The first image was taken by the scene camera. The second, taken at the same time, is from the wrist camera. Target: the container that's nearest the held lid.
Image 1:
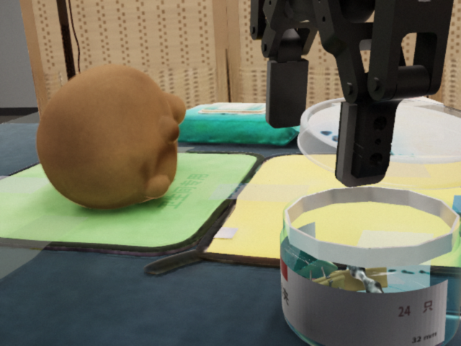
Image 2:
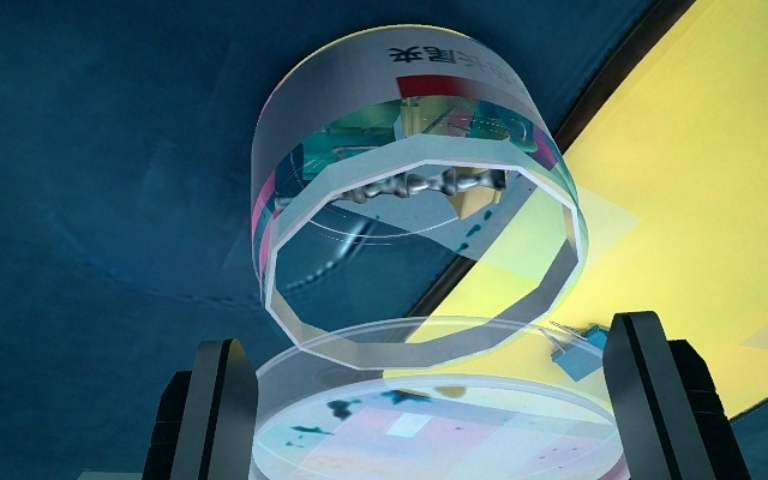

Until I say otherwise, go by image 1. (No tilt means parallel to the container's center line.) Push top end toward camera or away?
away
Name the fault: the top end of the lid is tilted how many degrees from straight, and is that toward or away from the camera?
6 degrees toward the camera
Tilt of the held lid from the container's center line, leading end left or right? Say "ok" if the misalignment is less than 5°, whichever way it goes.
Left
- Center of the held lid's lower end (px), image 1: [393, 147]
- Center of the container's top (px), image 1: [368, 212]
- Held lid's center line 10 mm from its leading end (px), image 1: [395, 130]
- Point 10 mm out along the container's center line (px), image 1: [368, 196]
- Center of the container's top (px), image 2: [427, 283]
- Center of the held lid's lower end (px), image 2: [433, 422]
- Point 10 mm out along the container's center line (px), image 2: [434, 310]
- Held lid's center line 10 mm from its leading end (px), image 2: [435, 458]
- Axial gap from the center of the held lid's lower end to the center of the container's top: 37.9 mm
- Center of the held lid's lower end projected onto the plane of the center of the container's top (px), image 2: [409, 309]
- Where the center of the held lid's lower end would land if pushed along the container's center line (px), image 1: [391, 213]
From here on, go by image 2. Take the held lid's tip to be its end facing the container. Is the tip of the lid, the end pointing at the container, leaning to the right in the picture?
Yes
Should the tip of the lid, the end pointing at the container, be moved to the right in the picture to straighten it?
No
